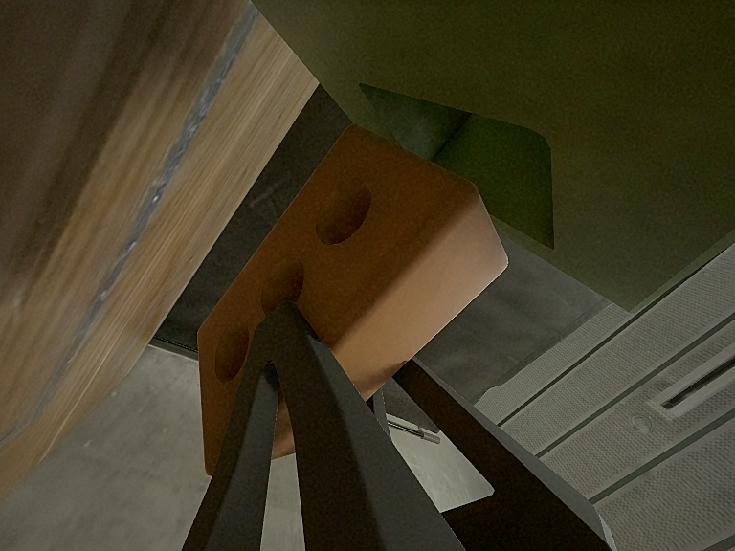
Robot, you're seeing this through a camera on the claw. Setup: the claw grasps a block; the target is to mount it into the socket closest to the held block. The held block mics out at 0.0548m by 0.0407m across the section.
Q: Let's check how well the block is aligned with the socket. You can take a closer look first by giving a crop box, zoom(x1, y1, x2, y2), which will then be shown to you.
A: zoom(190, 0, 640, 450)
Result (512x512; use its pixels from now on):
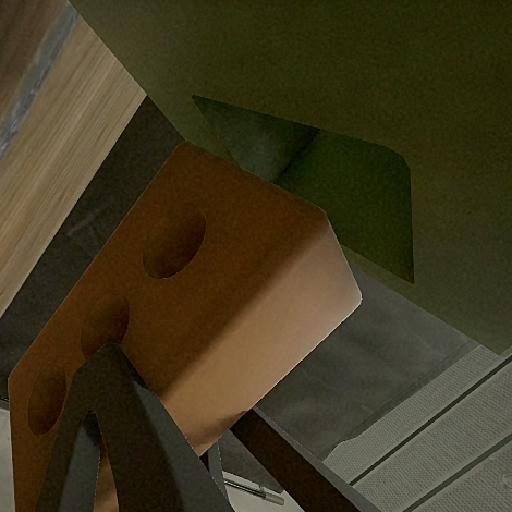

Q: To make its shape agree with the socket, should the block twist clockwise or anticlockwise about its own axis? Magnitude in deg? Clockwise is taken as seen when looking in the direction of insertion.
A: 1° clockwise

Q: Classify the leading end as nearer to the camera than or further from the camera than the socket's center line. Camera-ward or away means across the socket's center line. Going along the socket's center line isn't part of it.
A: Further

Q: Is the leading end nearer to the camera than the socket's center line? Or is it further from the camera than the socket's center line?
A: Further

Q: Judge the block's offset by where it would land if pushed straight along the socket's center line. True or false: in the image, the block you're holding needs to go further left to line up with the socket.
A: False

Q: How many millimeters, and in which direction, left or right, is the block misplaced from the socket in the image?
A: 0.6 mm, left

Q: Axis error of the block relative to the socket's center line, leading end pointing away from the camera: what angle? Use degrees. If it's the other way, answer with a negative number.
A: 0
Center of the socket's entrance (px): [298, 187]
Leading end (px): [273, 213]
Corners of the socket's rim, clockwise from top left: [187, 92], [409, 152], [414, 286], [263, 199]
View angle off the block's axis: 79°
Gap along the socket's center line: 7.7 mm
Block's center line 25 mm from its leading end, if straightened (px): [213, 283]
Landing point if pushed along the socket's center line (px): [293, 189]
